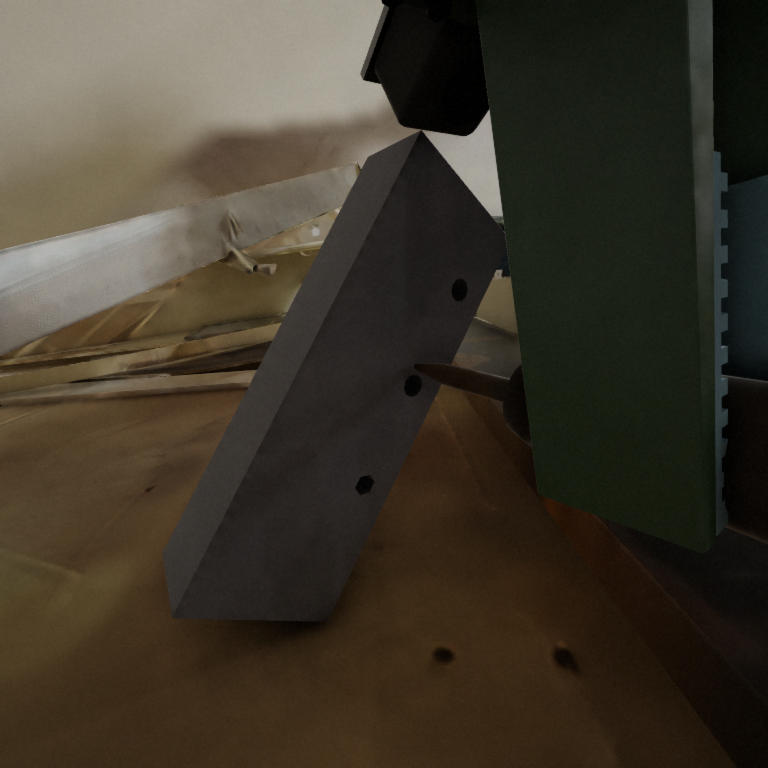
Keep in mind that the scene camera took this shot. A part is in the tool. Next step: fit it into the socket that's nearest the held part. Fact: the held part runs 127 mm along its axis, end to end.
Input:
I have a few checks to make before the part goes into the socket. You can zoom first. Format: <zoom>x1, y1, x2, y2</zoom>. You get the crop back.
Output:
<zoom>380, 310, 490, 420</zoom>
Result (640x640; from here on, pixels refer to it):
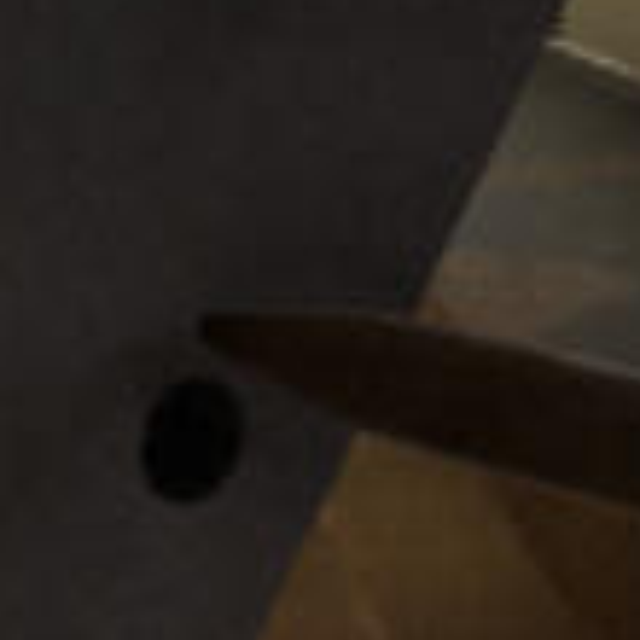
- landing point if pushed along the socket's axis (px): [197, 325]
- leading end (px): [211, 329]

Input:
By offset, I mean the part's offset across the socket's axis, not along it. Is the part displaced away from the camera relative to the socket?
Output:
No

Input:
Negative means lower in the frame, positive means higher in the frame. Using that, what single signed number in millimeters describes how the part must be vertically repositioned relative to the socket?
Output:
-6 mm

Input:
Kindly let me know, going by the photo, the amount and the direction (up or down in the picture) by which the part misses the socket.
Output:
Up, 6 mm
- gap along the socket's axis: 1 mm
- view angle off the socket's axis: 41°
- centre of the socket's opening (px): [193, 440]
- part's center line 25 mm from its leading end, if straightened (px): [565, 431]
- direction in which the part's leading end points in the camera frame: [-0.55, -0.21, 0.81]
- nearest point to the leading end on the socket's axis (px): [207, 445]
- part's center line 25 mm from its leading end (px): [563, 426]
